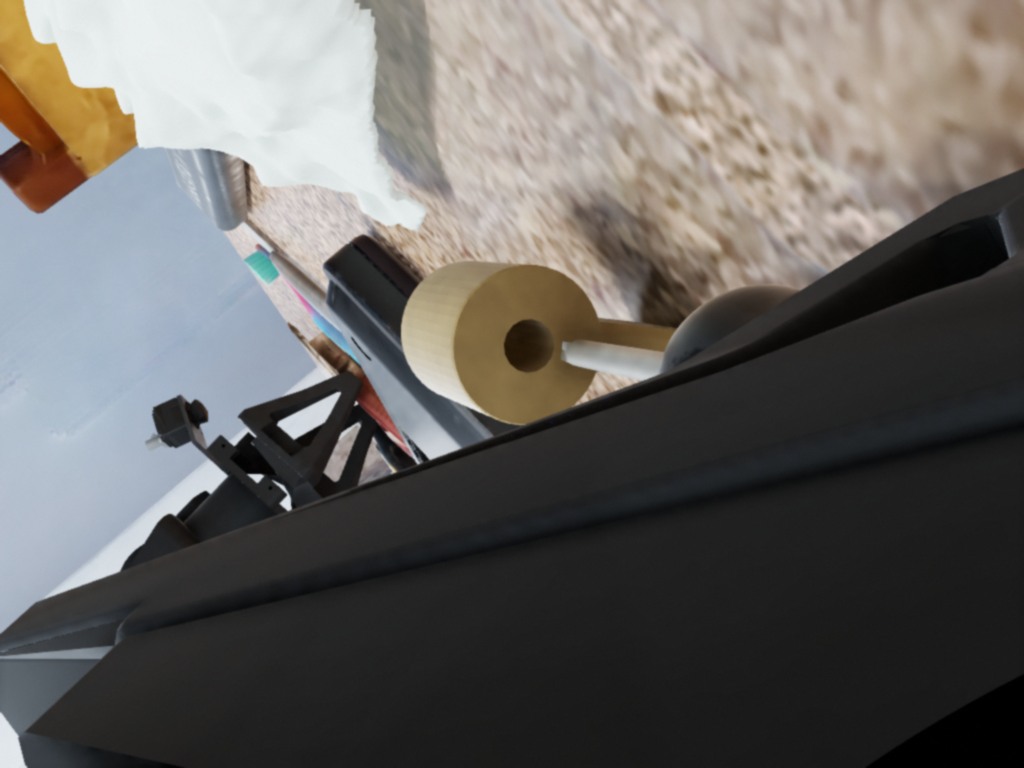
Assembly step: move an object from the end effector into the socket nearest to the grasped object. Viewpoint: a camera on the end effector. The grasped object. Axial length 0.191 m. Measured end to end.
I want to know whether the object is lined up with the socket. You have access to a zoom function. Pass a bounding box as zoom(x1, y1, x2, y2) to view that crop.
zoom(450, 240, 650, 440)
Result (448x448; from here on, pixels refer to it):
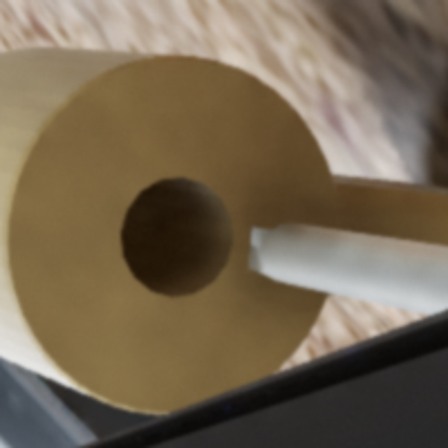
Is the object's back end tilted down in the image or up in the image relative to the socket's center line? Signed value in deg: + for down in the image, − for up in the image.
-1
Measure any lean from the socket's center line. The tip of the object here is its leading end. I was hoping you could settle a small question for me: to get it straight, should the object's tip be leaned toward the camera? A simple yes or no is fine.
Yes
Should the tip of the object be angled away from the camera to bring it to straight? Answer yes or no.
no
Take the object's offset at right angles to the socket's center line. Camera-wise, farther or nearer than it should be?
Farther
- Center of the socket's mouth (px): (177,237)
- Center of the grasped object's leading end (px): (255,246)
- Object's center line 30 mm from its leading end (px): (366,266)
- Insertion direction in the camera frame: [-0.34, -0.12, 0.93]
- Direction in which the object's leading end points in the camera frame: [-0.24, -0.08, 0.97]
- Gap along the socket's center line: 1.9 mm
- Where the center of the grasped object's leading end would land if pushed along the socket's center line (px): (247,244)
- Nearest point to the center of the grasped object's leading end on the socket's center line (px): (185,239)
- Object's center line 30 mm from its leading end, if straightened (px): (405,281)
